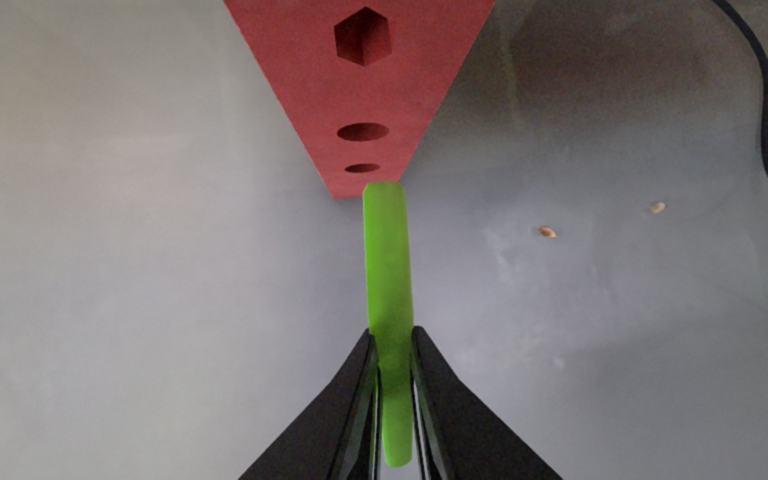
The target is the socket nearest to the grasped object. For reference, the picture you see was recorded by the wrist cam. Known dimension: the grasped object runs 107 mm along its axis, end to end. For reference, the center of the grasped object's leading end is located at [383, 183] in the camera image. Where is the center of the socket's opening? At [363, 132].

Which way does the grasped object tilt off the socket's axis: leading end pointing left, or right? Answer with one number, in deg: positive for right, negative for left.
5
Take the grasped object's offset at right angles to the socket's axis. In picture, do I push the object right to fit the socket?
No
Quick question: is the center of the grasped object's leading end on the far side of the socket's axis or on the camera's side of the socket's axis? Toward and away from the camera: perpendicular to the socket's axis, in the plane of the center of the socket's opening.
Camera's side
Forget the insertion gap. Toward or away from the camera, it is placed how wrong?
Too much toward the camera
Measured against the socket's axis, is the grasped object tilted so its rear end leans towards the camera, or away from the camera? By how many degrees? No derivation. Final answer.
5° away
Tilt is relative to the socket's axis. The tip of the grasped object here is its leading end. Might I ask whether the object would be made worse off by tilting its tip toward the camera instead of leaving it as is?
Yes
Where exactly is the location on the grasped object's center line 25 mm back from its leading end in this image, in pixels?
[387, 251]
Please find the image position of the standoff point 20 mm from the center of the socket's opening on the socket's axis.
[370, 183]
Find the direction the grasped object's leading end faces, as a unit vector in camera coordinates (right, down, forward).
[-0.06, -1.00, -0.06]
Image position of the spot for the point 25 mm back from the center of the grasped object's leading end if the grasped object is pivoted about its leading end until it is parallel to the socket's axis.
[393, 251]
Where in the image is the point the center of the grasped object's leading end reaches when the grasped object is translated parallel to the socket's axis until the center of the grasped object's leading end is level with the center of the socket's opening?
[375, 124]
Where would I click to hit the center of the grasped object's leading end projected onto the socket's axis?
[371, 188]
